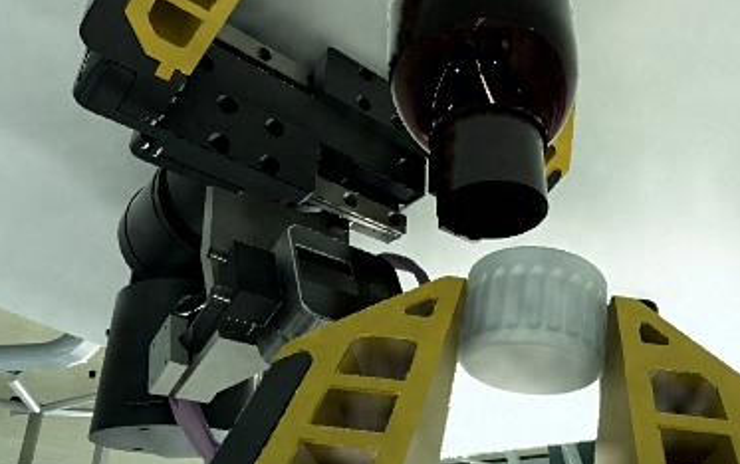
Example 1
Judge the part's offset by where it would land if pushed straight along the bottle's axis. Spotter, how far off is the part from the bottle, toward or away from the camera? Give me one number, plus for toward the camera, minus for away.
+1.8 mm
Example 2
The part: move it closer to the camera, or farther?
Farther
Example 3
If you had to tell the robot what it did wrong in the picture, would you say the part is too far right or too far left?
I'd say it's too far right.
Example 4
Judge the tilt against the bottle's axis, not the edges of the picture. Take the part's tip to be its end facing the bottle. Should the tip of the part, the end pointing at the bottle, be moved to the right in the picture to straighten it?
No
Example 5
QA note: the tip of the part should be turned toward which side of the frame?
Left
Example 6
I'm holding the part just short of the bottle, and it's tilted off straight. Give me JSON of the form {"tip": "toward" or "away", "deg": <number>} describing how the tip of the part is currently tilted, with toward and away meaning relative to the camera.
{"tip": "away", "deg": 6.6}
